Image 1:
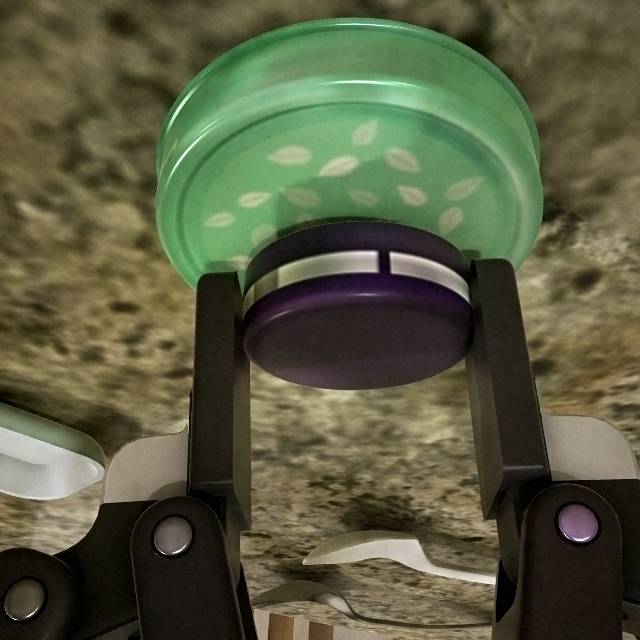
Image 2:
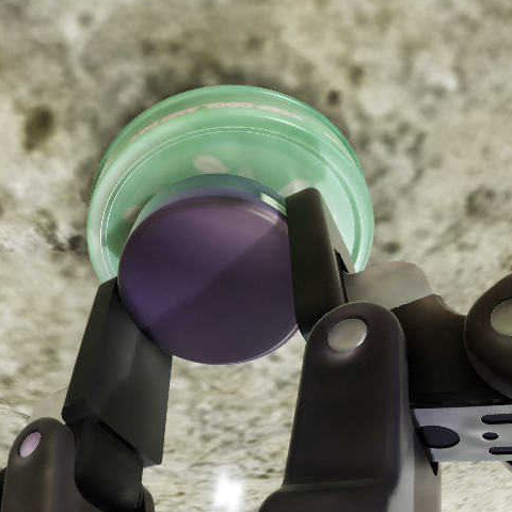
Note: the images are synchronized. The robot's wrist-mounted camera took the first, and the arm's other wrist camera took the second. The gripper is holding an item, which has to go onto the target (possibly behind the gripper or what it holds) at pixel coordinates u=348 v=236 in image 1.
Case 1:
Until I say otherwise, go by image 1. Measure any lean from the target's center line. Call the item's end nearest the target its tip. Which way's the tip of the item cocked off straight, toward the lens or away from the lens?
Toward
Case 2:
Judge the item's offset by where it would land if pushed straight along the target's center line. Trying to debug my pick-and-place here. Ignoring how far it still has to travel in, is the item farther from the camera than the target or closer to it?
Farther
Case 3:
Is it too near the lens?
No
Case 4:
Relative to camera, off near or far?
Far
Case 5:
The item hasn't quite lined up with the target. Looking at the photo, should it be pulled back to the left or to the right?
It should be pulled back to the left.
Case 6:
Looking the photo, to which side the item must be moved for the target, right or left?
Left
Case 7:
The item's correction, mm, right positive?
-1.3 mm
